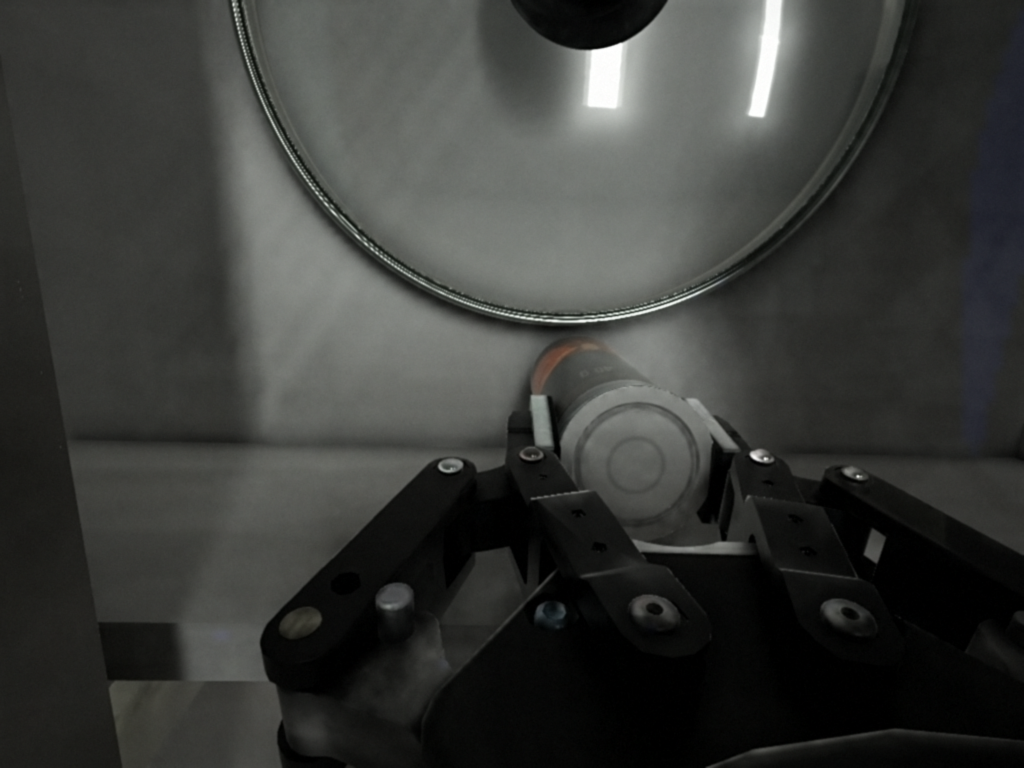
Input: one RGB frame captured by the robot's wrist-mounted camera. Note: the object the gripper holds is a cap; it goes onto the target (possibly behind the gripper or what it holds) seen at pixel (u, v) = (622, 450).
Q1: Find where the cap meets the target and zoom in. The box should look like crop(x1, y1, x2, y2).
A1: crop(540, 320, 800, 580)
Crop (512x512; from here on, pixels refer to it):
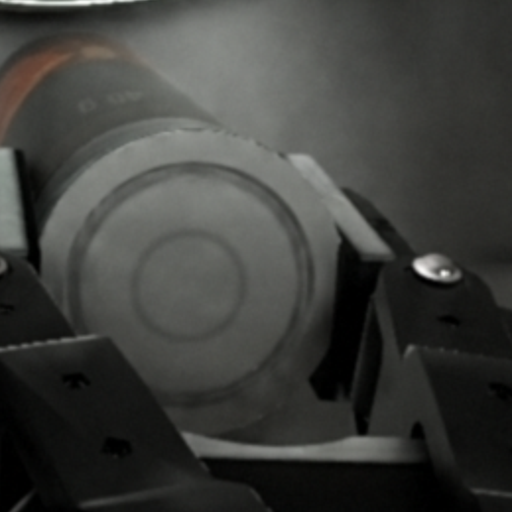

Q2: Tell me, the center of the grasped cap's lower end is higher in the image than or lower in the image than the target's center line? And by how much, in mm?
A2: 0.3 mm higher

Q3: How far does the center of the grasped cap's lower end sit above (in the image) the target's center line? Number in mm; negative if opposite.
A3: 0.3

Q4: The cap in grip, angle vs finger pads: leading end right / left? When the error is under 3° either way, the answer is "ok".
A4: ok

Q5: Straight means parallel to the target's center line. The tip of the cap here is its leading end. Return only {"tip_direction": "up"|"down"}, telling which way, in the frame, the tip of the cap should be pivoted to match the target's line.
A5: {"tip_direction": "up"}

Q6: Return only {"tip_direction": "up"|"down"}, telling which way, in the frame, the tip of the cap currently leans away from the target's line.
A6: {"tip_direction": "down"}

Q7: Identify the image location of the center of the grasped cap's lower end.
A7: x=165, y=261

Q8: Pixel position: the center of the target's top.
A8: x=162, y=256

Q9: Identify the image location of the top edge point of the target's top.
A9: x=169, y=117

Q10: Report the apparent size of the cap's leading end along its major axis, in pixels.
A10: 291

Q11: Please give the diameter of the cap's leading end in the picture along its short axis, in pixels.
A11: 278

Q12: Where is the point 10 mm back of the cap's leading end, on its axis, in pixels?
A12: x=183, y=280

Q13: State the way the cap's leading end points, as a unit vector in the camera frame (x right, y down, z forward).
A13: [-0.03, -0.12, 0.99]

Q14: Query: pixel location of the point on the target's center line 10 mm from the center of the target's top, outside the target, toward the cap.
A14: x=179, y=282

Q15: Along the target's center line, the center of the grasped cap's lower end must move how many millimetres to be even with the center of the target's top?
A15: 2.9 mm

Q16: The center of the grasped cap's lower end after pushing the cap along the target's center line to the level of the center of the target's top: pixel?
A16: x=161, y=254

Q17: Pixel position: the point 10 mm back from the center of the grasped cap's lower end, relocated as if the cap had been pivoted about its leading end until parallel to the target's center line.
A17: x=183, y=289
